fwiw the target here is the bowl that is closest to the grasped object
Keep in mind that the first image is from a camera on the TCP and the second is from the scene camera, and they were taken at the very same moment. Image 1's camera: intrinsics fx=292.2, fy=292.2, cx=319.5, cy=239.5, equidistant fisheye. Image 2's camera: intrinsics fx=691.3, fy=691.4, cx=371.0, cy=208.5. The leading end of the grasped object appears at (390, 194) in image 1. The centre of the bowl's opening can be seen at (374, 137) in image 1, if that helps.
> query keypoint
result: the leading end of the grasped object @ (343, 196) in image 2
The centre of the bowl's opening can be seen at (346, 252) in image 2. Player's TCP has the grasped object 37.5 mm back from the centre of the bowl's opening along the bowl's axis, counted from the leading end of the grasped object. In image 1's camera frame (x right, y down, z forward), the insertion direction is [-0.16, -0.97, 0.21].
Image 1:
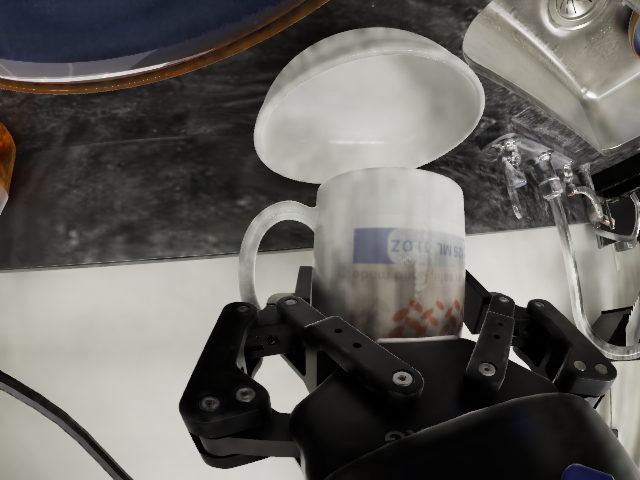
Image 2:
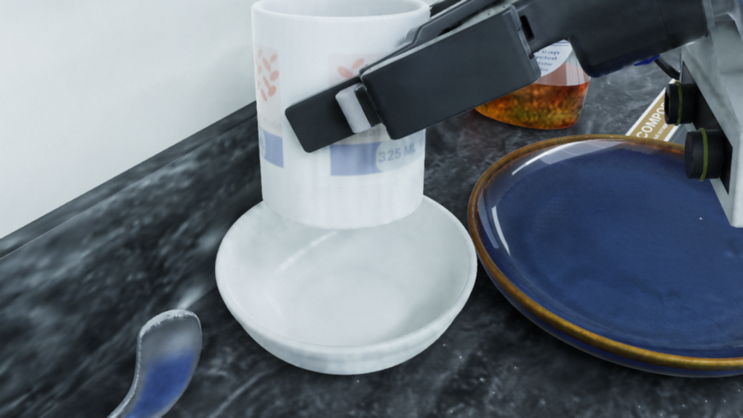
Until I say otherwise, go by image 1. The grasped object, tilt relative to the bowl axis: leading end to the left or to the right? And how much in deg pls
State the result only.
13° right

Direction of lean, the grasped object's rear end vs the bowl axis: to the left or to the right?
Left

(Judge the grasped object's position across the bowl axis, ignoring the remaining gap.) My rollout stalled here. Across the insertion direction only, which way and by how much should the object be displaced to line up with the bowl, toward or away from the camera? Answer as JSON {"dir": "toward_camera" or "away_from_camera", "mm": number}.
{"dir": "toward_camera", "mm": 1.1}

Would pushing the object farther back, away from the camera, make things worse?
Yes

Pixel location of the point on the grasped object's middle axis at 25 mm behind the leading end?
(389, 238)

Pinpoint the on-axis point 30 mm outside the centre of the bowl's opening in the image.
(386, 182)

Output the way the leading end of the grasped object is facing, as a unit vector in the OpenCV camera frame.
[0.06, -0.99, 0.15]

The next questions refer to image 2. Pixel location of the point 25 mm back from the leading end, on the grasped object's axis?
(342, 150)

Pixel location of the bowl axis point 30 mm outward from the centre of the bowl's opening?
(345, 208)

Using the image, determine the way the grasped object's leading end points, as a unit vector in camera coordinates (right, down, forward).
[-0.01, 0.91, 0.41]

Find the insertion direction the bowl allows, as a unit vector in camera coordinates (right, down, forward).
[-0.01, 0.80, 0.60]

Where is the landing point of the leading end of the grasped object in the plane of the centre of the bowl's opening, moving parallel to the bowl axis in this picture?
(344, 252)

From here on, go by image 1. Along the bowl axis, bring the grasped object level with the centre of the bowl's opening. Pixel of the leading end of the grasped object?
(375, 138)

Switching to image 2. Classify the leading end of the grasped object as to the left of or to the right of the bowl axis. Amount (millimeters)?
1.1 mm left

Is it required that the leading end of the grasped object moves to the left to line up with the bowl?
No

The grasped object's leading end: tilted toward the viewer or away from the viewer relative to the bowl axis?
Toward

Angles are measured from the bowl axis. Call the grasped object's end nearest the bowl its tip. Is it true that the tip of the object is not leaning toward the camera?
No
